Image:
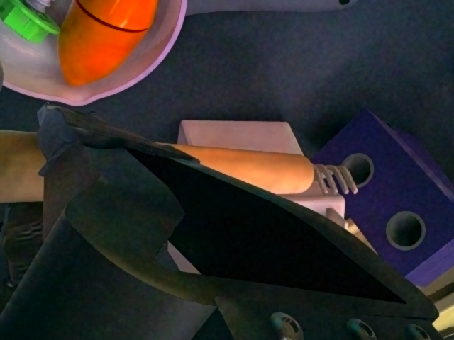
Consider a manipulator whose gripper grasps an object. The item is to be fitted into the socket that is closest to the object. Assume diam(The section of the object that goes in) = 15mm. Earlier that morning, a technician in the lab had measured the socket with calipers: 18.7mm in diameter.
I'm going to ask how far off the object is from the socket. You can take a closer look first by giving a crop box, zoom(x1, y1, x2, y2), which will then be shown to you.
zoom(174, 0, 454, 280)
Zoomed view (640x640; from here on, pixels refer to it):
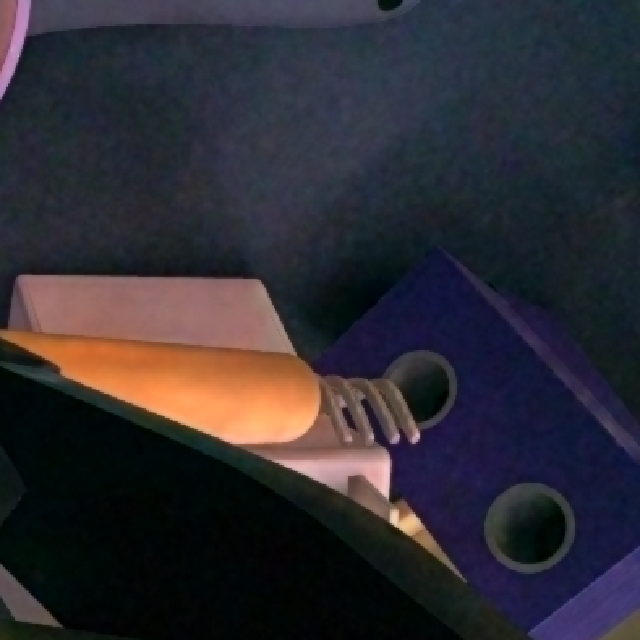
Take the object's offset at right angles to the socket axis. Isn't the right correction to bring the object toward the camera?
No
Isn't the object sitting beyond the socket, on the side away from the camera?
No
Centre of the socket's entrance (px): (529, 527)
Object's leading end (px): (284, 397)
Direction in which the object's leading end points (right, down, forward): [0.63, 0.01, 0.78]
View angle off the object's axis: 31°
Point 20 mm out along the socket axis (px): (501, 516)
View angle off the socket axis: 20°
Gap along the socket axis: 138 mm
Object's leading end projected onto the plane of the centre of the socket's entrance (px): (553, 518)
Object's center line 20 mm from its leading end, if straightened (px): (219, 368)
